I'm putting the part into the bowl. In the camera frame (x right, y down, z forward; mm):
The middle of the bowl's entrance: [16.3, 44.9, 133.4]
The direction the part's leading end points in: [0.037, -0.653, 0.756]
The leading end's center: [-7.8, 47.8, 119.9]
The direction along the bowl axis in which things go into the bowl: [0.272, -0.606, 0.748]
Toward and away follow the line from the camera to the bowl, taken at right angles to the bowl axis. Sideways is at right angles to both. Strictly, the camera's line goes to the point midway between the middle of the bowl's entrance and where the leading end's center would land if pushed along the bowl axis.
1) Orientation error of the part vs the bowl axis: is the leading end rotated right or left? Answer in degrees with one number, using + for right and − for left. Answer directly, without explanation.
-14
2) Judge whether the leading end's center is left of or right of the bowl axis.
left
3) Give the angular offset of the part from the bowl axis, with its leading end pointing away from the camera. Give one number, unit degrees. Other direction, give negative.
0
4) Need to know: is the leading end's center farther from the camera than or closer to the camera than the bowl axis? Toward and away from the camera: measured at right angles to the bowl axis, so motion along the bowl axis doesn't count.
closer
